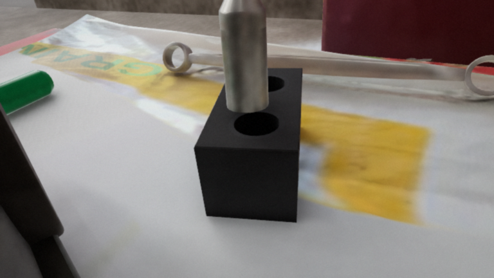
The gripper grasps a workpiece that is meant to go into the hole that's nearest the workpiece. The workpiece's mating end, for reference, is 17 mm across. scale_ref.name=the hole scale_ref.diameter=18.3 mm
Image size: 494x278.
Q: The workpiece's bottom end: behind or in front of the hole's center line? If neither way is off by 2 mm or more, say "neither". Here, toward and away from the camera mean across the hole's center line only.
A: Behind
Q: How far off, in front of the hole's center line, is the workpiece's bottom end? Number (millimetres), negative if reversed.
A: -5
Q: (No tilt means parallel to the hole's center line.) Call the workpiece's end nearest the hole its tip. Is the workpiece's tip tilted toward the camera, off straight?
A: Yes.
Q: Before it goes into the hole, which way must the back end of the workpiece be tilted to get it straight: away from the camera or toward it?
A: The back end must be tilted 8° toward the camera.
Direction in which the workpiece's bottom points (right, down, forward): [0.04, 0.89, 0.45]
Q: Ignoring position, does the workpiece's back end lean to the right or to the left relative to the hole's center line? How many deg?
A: Right, 1°
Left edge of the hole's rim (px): (233,124)
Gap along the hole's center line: 6 mm
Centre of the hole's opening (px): (256,123)
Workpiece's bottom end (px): (247,105)
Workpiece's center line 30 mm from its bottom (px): (244,27)
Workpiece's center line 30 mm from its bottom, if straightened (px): (242,30)
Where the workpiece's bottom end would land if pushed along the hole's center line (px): (248,117)
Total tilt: 8°
